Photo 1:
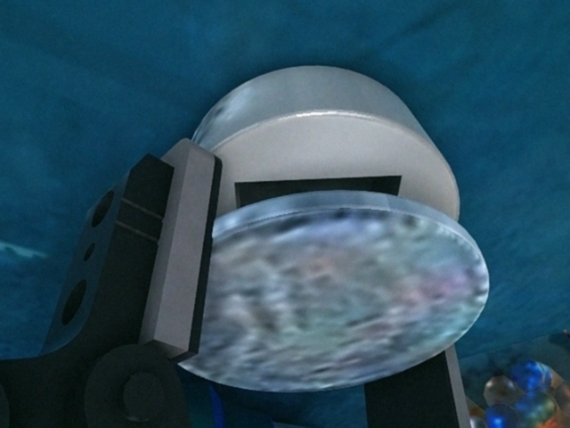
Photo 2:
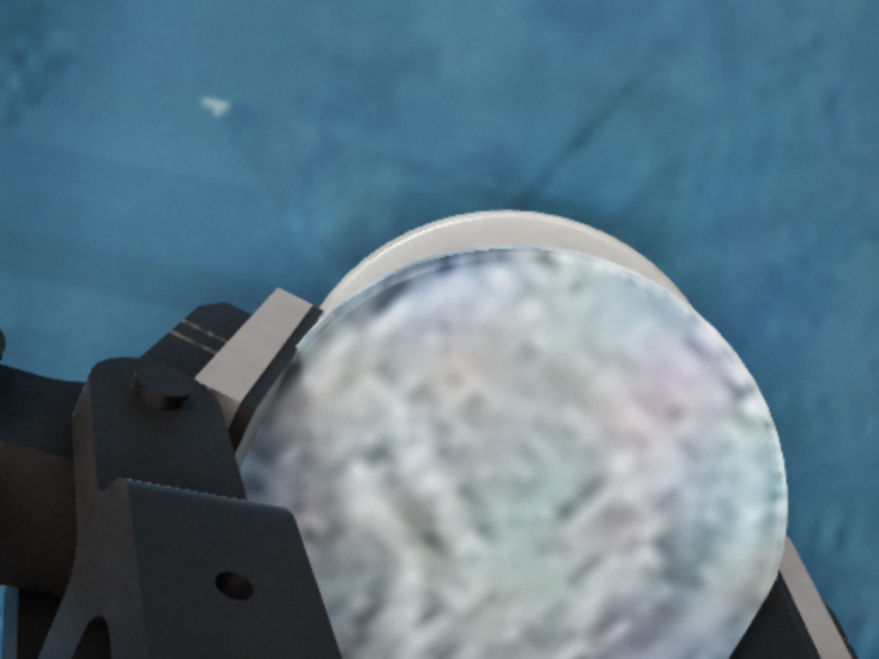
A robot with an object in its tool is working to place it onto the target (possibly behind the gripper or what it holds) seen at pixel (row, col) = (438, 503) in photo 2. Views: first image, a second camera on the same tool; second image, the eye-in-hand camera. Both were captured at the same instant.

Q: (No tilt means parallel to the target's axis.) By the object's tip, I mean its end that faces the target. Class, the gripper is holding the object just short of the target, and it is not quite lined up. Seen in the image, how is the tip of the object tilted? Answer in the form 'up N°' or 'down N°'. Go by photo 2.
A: up 5°
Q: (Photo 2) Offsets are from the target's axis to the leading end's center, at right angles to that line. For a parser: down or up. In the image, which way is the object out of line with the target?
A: down
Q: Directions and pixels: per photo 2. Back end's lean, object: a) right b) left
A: a
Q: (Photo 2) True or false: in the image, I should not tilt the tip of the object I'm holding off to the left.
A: True
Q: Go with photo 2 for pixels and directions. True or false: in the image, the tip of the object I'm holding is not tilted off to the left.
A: False
